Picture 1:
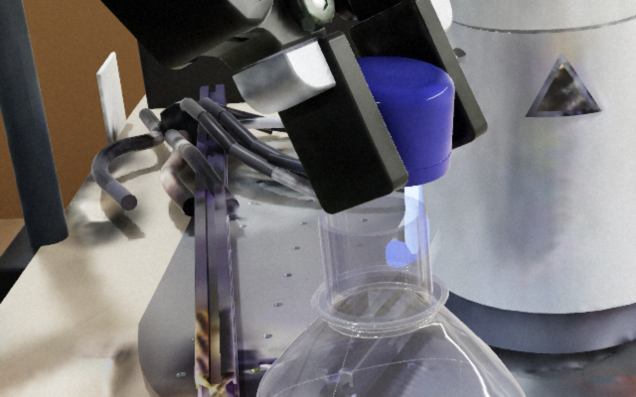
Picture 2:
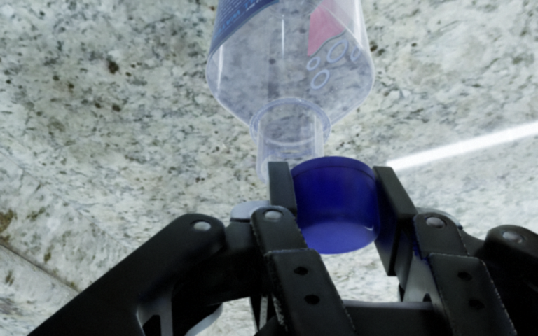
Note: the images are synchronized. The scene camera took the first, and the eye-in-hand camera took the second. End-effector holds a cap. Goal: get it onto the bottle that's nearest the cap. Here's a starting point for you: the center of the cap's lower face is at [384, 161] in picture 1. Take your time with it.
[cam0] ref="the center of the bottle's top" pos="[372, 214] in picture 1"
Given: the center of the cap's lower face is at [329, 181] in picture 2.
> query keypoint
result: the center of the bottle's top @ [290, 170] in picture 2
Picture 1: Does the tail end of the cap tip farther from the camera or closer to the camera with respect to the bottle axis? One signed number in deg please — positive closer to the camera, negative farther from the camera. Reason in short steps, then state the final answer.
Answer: If it were straight, the cap would be seen about 70° from end-on
It's seen about 67° from end-on
Its tail end leans 70 - 67 = 3° closer to the camera, so its leading end points farther from the camera
Final answer: +3

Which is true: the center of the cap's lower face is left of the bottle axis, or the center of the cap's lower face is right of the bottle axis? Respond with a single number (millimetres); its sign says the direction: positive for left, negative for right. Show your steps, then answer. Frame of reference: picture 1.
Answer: Leading end at [384, 161], bottle at [372, 214]
Gap along the axis ≈ 7.7 mm
Pushed straight on, it lands at [387, 191]
Its miss has a component of 16.9 px right
Scale that way ≈ 4.27 px/mm
Offset = 16.9 / 4.27 = 4.0 mm
Final answer: -4.0

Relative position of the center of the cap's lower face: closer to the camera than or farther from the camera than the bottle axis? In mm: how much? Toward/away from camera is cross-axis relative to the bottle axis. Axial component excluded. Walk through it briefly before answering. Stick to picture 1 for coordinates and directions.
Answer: Picture 1: leading end at [384, 161], bottle at [372, 214]
Picture 2: leading end at [329, 181], bottle at [290, 170]
Let g be the gap along the axis, d the offset away from picture 1's camera, and s the offset to the right in picture 1
s ≈ 4.0 mm
In picture 1 it looks 12.2 mm out along the axis: 0.92 g + 0.38 d = 12.2
In picture 2 it looks 13.4 mm across the axis (right is positive): 0.87 d + 0.49 s = 13.4
Solving: g = 7.8 mm, d = 13.1 mm
Final answer: 13.1 mm farther

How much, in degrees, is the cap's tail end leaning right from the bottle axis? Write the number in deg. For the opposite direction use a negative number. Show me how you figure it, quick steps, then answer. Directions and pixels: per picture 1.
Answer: Leading end at [384, 161]
20 mm back along its center line: [388, 81]
If it were straight, that would be at [377, 80]
The difference has a component of 11.0 px right
At about 4.33 px/mm, that's 11.0 / 4.33 = 2.5 mm
Its tail end leans asin(2.5 / 20) = 7° that way, so its leading end points left
Final answer: +7
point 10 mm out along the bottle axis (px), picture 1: [368, 173]
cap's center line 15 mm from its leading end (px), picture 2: [332, 219]
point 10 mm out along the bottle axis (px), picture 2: [290, 191]
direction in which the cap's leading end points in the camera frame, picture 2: [0.00, -0.84, 0.55]
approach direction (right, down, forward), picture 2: [0.03, -0.75, 0.66]
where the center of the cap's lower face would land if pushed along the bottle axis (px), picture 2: [327, 164]

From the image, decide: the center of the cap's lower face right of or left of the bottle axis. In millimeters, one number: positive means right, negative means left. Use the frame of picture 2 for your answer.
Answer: +13.5
